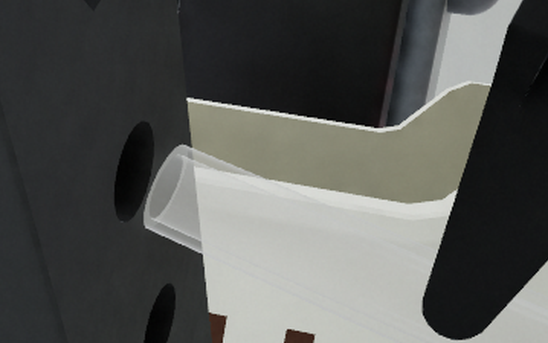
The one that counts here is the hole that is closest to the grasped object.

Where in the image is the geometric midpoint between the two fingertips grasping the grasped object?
(428, 334)
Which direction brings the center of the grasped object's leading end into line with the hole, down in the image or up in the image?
Up
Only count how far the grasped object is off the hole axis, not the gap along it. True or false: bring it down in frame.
False
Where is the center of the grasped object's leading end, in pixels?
(166, 186)
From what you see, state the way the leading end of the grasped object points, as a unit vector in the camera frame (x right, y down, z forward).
[-0.84, -0.40, 0.37]
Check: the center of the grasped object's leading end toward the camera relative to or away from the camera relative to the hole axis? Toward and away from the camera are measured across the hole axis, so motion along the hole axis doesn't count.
Away
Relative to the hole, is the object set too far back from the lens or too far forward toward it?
Too far back from the lens, 9 mm.
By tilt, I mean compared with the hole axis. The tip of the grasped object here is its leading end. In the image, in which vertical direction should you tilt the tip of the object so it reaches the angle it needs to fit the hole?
Down
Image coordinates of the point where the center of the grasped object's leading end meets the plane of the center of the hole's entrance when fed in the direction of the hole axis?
(154, 184)
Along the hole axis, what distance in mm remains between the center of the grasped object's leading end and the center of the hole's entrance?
2 mm
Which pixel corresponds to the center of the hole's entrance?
(134, 172)
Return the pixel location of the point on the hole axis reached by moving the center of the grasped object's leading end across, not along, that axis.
(147, 174)
